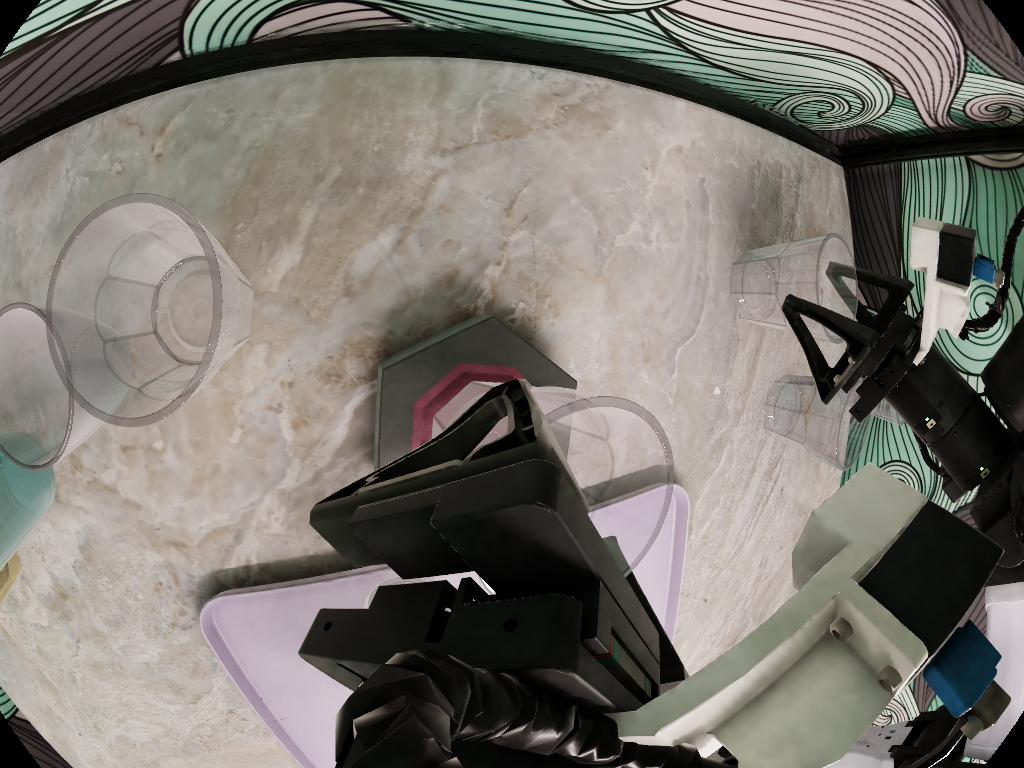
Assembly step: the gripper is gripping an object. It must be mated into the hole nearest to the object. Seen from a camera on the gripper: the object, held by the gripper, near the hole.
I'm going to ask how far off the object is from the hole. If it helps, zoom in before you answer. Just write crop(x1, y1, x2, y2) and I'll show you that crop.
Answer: crop(370, 310, 630, 570)
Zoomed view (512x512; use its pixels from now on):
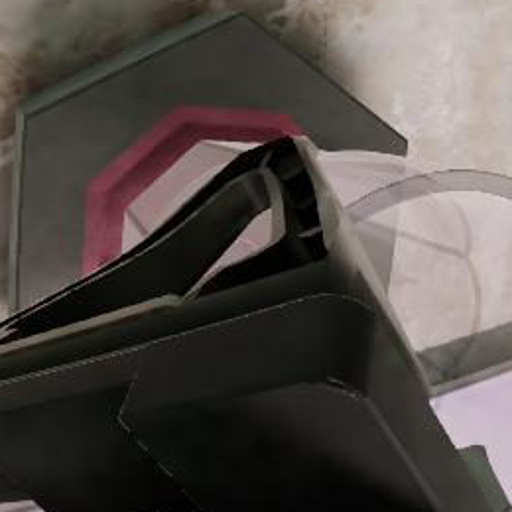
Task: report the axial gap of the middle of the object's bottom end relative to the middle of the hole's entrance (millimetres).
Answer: 4.6 mm
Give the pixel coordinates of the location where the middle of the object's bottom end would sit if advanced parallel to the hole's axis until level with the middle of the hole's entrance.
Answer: (227, 251)
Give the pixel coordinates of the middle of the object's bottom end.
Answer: (232, 256)
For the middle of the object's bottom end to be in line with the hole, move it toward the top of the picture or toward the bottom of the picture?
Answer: Up
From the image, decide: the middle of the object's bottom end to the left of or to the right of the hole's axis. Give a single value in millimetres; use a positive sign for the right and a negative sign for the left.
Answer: 2.1
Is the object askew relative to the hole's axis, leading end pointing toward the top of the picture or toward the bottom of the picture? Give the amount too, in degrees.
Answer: Up, 2 deg
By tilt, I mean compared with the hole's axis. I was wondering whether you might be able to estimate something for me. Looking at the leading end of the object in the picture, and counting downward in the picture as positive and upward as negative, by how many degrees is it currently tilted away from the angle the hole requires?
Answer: -2°
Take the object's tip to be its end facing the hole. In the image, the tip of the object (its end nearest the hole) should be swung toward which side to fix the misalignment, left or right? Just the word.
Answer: right
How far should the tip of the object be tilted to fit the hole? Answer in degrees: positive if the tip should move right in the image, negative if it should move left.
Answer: +4°
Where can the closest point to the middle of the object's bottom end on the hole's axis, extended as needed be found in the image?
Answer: (225, 249)
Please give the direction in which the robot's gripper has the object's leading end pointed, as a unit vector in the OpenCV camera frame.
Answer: [-0.42, -0.18, 0.89]
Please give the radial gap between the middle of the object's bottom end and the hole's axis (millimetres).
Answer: 3.0 mm
